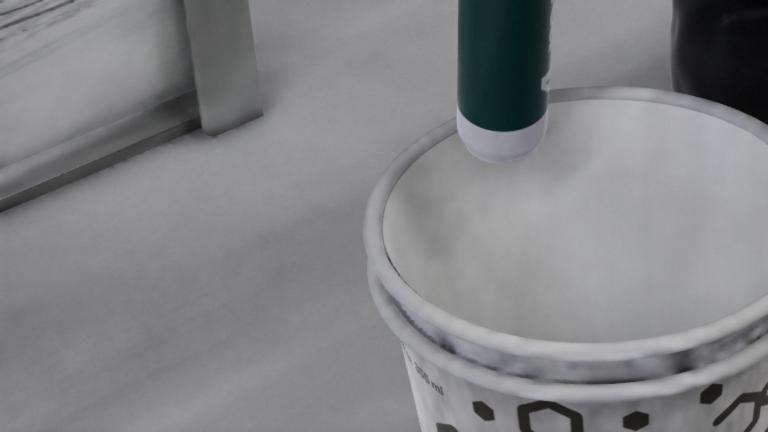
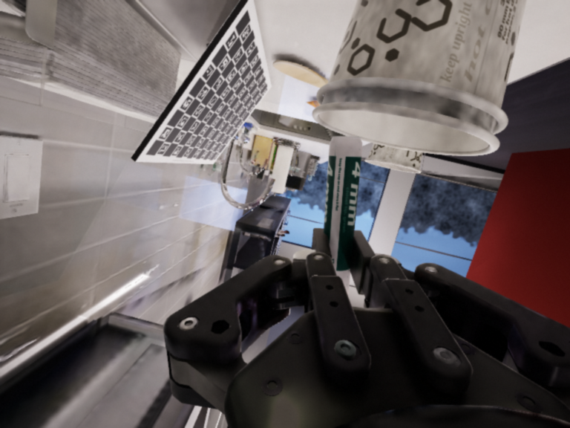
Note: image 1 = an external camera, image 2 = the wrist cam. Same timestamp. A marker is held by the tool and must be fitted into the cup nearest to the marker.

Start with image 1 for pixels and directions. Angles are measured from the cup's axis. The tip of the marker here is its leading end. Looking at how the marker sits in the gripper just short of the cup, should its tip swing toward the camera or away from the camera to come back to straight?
Its tip should swing 11° toward the camera.

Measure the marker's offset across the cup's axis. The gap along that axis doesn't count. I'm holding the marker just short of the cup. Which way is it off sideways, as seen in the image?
Left.

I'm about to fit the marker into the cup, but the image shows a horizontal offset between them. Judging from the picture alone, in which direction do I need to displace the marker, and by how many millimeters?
Right, 17.2 mm.

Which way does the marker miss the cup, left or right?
left

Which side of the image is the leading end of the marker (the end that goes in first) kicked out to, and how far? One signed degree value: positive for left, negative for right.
4°

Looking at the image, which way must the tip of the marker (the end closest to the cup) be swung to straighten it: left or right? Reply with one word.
right

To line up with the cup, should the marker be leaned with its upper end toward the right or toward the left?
Its upper end should be leaned toward the left.

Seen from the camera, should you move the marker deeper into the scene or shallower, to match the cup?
Shallower

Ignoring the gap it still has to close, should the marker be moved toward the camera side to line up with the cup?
Yes
